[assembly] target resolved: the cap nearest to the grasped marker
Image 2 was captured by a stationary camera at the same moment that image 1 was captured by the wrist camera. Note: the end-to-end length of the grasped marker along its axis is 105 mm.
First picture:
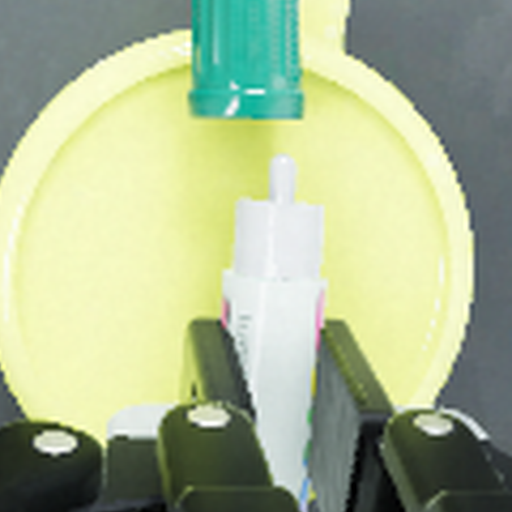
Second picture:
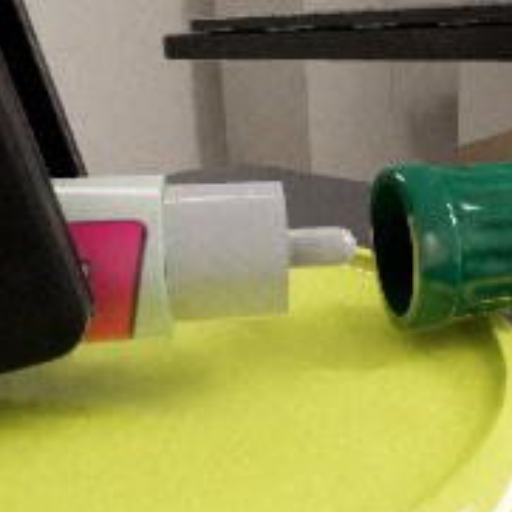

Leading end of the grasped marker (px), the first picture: (283, 154)
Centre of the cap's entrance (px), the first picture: (246, 118)
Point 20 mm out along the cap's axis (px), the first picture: (245, 246)
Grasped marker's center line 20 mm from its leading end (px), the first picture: (275, 283)
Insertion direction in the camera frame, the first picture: [-0.01, -0.98, -0.21]
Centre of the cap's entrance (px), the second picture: (391, 249)
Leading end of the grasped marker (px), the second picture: (356, 246)
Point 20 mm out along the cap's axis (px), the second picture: (211, 270)
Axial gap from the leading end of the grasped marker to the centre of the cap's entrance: 5.4 mm
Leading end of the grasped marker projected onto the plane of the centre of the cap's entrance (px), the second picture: (407, 240)
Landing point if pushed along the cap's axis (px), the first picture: (284, 118)
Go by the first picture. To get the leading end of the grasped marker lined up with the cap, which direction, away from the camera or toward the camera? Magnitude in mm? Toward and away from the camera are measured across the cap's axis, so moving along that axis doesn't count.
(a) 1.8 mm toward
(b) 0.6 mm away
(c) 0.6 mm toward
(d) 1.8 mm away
d
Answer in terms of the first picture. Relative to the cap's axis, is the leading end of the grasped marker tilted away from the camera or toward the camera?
Away
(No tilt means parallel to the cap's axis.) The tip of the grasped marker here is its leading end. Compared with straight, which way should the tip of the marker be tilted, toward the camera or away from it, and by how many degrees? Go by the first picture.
Toward the camera, 3°
